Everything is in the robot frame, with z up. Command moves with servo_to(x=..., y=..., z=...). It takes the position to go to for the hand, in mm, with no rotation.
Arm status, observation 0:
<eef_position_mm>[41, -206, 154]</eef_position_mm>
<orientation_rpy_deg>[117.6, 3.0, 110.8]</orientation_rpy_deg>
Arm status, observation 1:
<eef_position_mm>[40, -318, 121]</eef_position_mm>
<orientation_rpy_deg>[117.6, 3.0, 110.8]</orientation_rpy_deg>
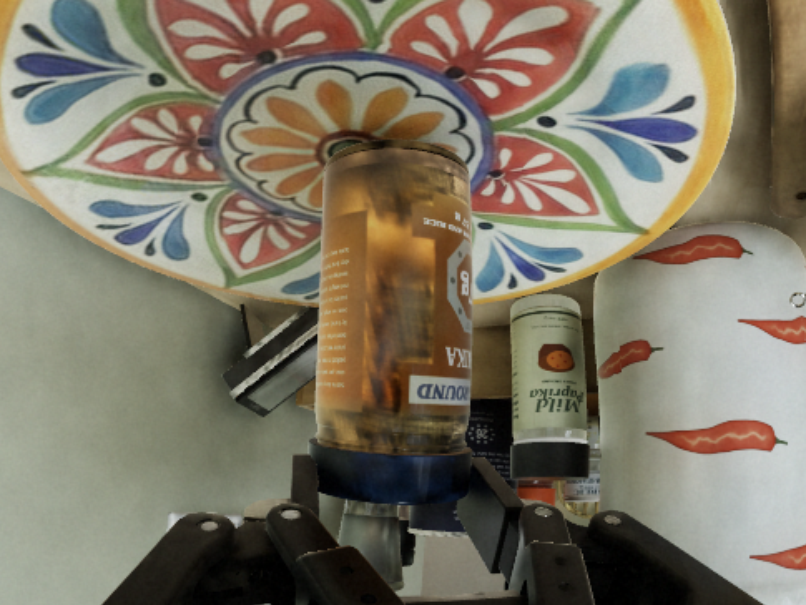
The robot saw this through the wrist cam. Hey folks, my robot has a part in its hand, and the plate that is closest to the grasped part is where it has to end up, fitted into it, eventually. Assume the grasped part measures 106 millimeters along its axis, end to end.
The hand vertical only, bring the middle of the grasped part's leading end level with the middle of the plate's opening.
servo_to(x=40, y=-318, z=115)

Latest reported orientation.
[117.6, 3.0, 110.8]

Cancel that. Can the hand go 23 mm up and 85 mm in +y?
servo_to(x=40, y=-233, z=144)
